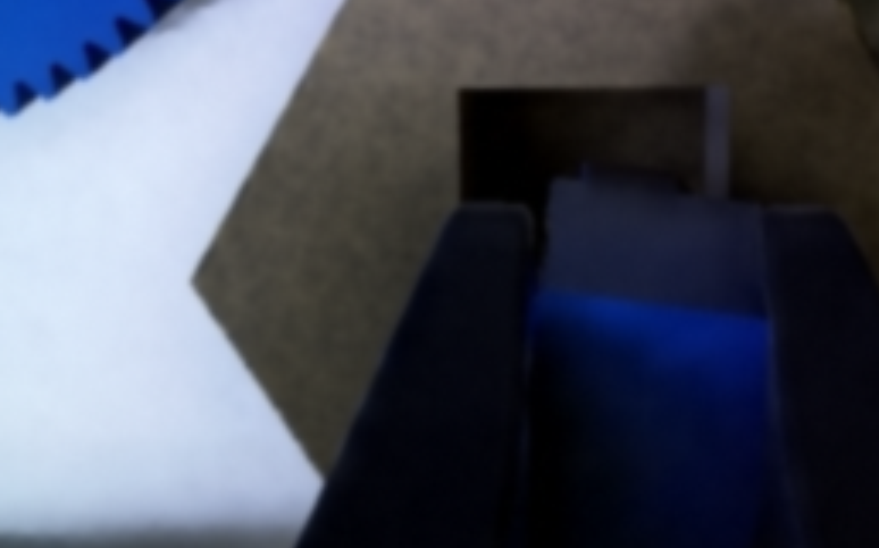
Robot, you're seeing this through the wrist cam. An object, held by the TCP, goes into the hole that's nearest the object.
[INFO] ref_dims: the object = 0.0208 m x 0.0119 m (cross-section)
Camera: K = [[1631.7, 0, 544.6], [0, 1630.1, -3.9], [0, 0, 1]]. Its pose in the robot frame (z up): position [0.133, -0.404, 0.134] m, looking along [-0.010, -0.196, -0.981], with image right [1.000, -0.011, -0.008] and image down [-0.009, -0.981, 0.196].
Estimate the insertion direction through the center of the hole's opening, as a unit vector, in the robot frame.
[0.00, 0.00, -1.00]
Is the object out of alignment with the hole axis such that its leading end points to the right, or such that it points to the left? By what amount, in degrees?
right, 2 degrees
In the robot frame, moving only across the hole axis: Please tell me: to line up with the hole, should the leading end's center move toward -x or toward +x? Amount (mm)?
-x, 2.2 mm
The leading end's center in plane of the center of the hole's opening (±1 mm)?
yes
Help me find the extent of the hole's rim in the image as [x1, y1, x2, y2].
[457, 86, 729, 468]
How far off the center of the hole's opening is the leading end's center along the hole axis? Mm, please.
0.7 mm
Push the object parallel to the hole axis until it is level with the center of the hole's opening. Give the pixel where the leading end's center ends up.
[628, 283]
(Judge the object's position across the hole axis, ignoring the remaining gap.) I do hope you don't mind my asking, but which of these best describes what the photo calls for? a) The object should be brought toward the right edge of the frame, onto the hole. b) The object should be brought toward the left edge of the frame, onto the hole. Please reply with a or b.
b
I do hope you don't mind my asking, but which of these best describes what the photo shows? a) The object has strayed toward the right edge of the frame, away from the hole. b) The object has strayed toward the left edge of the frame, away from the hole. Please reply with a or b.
a
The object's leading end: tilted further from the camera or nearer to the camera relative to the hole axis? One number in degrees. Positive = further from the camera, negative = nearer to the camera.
-2
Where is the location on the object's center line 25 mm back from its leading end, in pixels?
[635, 491]
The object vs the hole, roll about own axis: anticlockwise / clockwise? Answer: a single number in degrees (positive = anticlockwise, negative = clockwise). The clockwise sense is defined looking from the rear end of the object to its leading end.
-8
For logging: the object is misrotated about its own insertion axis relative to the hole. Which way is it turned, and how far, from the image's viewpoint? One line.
clockwise 8 degrees
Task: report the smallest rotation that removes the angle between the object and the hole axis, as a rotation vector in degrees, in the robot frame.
[-2, 2, 0]
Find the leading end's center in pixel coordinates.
[628, 286]
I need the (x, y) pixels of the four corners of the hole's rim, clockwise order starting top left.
[457, 88], [729, 86], [724, 467], [466, 468]
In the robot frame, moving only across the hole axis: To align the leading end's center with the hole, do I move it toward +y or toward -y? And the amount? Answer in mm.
+y, 0.1 mm
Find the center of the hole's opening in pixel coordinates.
[594, 282]
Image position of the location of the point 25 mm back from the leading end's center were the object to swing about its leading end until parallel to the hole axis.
[649, 475]
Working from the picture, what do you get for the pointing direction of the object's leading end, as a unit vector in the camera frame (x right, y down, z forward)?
[0.04, -0.23, 0.97]
